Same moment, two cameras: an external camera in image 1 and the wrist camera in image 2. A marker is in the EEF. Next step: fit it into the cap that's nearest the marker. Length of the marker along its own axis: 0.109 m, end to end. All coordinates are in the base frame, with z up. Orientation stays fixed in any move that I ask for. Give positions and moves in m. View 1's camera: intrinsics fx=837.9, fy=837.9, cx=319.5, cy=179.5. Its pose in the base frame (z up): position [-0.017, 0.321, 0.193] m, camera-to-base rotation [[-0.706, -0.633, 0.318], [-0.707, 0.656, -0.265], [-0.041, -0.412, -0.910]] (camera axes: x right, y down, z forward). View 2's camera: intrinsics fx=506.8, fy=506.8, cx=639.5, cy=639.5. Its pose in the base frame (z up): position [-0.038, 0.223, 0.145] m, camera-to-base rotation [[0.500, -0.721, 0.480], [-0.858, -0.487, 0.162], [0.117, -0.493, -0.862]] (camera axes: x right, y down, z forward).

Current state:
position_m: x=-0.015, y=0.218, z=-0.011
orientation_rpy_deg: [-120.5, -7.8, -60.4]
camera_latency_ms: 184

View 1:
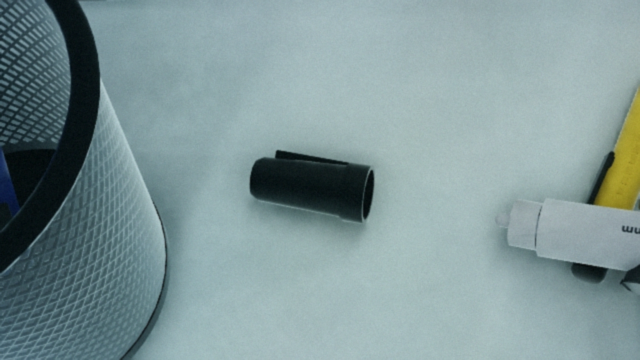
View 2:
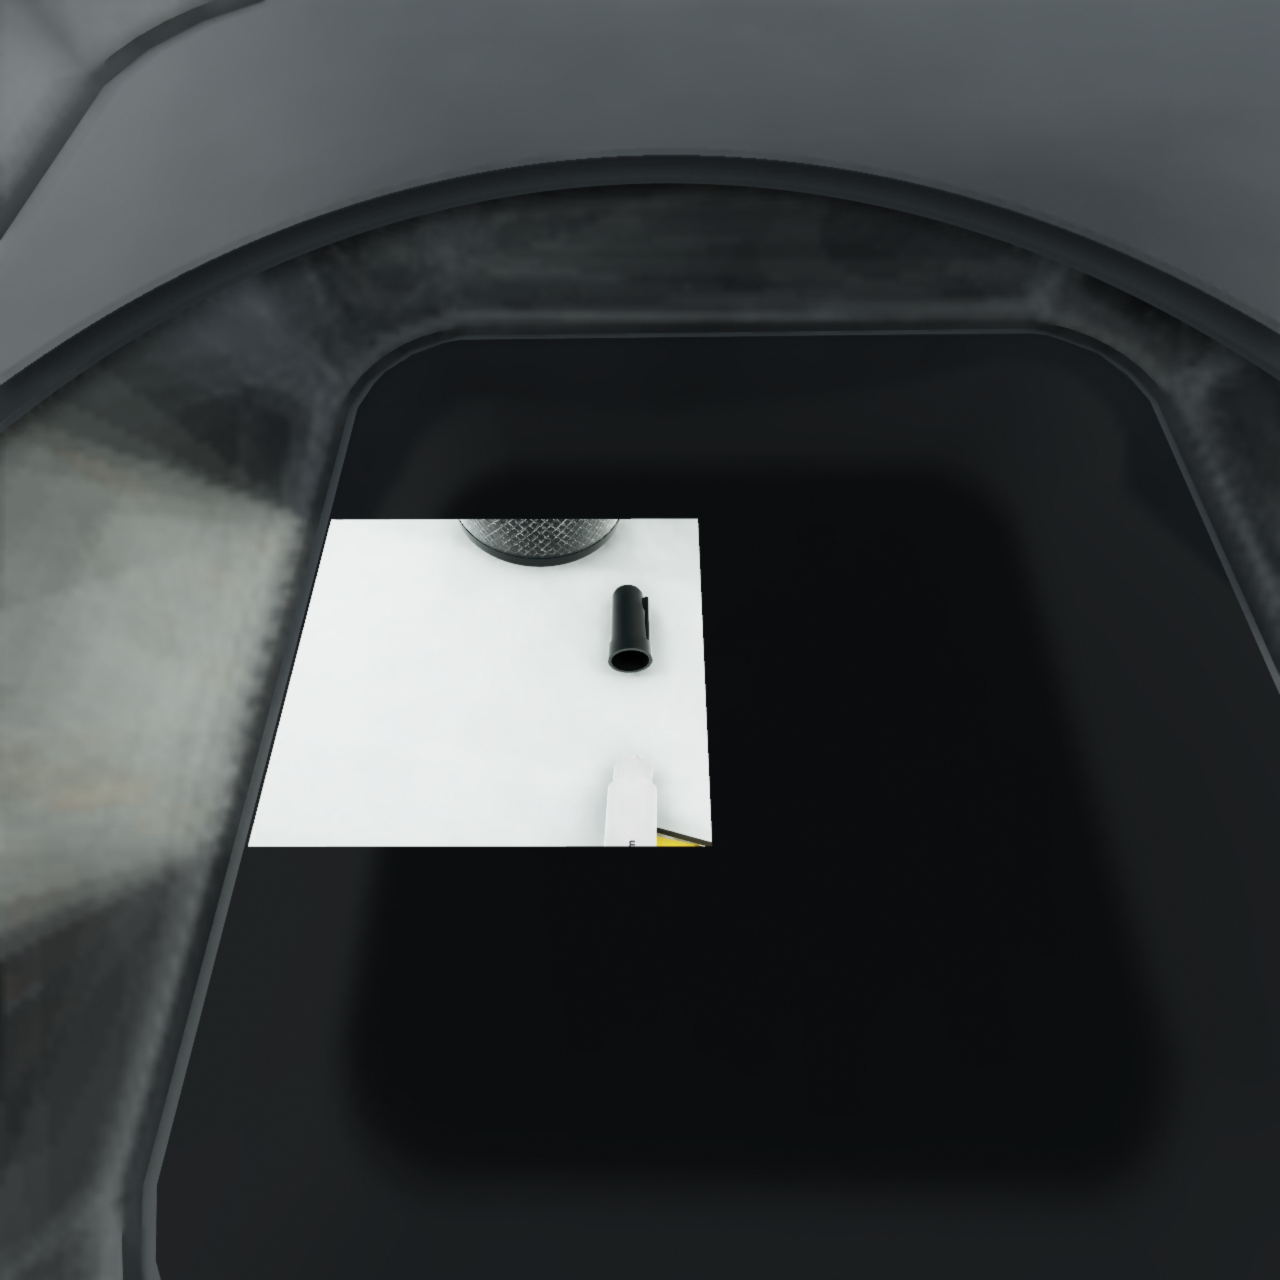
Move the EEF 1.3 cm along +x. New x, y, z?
x=-0.002, y=0.218, z=-0.011
